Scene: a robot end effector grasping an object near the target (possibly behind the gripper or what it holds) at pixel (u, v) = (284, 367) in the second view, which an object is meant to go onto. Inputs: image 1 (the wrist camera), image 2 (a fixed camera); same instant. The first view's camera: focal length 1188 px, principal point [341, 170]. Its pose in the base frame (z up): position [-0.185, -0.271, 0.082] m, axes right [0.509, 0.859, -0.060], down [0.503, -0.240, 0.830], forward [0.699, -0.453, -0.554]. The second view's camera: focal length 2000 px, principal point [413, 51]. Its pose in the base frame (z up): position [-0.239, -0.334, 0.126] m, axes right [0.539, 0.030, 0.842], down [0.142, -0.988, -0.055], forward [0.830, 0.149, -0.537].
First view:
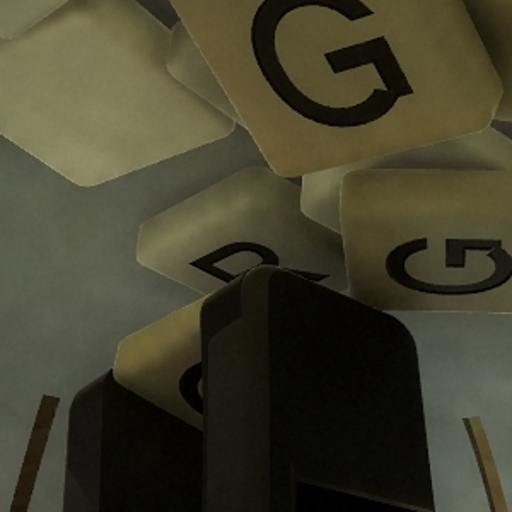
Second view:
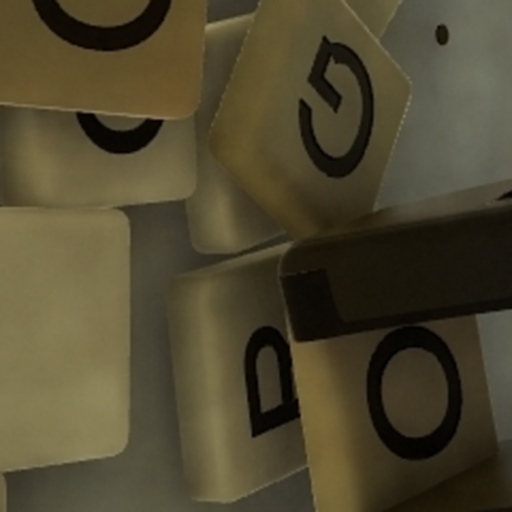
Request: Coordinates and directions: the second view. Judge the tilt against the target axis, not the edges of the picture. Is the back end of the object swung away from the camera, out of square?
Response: No

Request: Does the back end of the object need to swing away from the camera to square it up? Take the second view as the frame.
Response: Yes

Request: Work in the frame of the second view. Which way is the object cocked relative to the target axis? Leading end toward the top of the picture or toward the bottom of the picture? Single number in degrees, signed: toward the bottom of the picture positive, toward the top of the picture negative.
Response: 6

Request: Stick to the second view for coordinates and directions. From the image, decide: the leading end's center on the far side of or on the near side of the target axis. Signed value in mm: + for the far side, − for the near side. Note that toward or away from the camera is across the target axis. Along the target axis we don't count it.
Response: 2.2

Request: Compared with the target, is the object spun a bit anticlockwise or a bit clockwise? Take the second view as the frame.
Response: clockwise

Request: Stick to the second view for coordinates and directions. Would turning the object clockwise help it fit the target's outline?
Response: No.

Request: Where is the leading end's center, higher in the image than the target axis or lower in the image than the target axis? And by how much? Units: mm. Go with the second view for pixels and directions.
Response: 1.9 mm lower

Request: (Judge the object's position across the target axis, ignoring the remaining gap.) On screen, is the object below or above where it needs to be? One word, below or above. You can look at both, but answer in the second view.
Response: below

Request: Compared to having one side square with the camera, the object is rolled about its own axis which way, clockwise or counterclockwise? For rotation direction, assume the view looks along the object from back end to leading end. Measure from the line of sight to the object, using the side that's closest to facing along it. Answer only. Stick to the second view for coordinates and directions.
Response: Counterclockwise
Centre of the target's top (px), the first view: [258, 270]
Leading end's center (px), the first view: [247, 355]
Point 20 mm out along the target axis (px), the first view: [237, 461]
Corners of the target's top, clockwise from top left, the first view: [126, 262], [252, 199], [391, 278], [263, 328]
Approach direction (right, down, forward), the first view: [0.06, -0.83, 0.55]
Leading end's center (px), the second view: [376, 393]
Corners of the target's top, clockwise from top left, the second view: [203, 278], [336, 238], [356, 448], [227, 509]
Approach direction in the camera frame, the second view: [-0.84, 0.06, 0.54]
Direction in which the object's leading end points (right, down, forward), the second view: [-0.73, 0.19, 0.66]
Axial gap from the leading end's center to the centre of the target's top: 8.1 mm
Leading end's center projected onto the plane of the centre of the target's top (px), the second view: [298, 390]
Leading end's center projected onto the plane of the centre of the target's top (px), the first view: [255, 283]

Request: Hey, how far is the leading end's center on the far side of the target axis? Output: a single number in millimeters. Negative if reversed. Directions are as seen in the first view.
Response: 2.9
